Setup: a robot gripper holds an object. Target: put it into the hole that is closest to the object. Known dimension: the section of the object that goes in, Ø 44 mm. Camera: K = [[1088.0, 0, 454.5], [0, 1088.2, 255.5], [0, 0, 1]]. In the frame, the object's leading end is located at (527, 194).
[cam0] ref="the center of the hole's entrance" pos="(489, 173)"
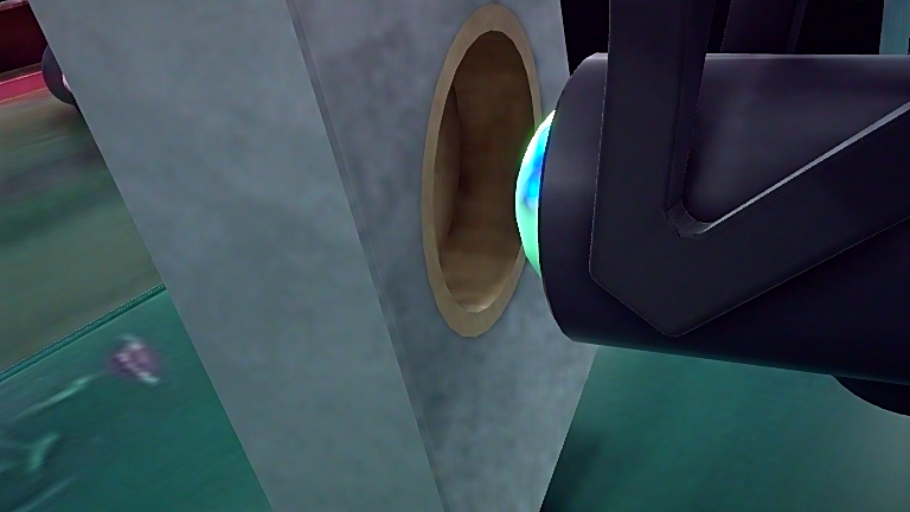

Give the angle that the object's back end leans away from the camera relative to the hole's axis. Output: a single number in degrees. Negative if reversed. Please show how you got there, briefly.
If it were straight, the object would be seen about 72° from end-on
It's seen about 68° from end-on
Its back end leans 72 - 68 = 4° nearer to the camera, so its leading end points further from the camera
So: -4

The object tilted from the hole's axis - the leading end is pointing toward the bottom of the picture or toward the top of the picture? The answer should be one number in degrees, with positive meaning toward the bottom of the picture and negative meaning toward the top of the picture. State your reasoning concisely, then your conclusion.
Leading end at (527, 194)
20 mm back along its center line: (651, 203)
If it were straight, that would be at (653, 205)
The difference has a component of 2.2 px toward the top of the picture
At about 6.7 px/mm, that's 2.2 / 6.7 = 0.3 mm
Its back end leans asin(0.3 / 20) = 1° that way, so its leading end points toward the bottom of the picture
So: 1

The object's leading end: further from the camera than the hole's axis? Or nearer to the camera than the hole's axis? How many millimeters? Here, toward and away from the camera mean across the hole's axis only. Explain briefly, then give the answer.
Leading end at (527, 194), hole at (489, 173)
Gap along the axis ≈ 7.2 mm
Pushed straight in, it lands at (484, 190)
Its miss has a component of 4.2 px nearer to the camera
Scale that way ≈ 2.2 px/mm
Offset = 4.2 / 2.2 = 1.9 mm
So: Nearer, 1.9 mm
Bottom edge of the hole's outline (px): (477, 312)
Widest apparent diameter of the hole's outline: 282 px
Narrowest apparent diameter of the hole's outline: 99 px
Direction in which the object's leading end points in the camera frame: [-0.89, -0.09, 0.44]
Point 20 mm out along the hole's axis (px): (611, 182)
